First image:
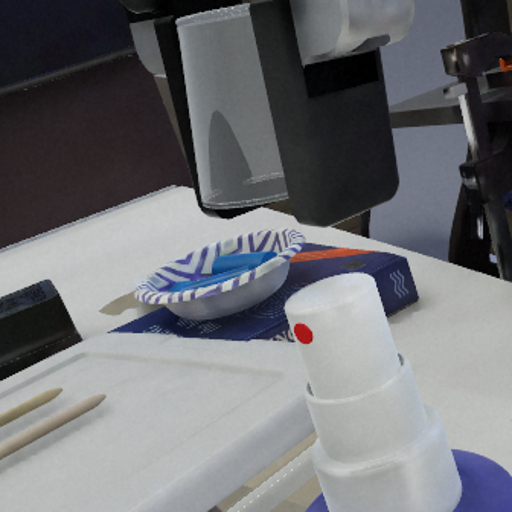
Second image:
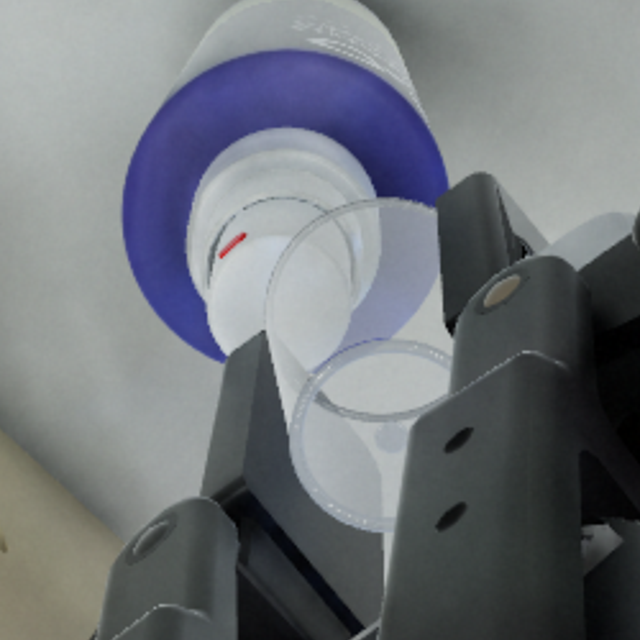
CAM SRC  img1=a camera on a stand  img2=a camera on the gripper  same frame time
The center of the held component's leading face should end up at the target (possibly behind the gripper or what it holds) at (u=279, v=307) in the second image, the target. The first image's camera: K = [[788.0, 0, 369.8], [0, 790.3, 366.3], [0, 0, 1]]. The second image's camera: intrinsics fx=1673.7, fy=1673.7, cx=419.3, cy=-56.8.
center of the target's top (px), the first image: (328, 290)
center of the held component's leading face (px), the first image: (269, 189)
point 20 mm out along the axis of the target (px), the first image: (293, 185)
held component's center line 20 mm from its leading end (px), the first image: (244, 79)
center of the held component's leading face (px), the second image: (382, 309)
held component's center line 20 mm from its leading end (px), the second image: (388, 386)
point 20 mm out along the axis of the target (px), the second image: (274, 356)
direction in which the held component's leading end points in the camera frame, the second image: [-0.05, -0.16, 0.99]
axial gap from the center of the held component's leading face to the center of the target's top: 19 mm
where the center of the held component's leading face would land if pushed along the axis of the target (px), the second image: (377, 268)
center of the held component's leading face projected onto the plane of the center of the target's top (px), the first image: (301, 280)
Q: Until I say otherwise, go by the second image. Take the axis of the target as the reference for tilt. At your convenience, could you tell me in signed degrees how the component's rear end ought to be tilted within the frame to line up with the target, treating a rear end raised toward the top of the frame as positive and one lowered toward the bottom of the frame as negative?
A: +6°
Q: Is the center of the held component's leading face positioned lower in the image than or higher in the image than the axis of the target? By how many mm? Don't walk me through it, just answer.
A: 5 mm higher
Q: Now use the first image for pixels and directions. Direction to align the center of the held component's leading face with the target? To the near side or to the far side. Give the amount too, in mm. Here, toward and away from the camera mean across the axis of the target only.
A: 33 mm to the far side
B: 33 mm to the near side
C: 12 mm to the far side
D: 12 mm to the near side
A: D
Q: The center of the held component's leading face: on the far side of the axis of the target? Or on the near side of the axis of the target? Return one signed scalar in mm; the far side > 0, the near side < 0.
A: 12
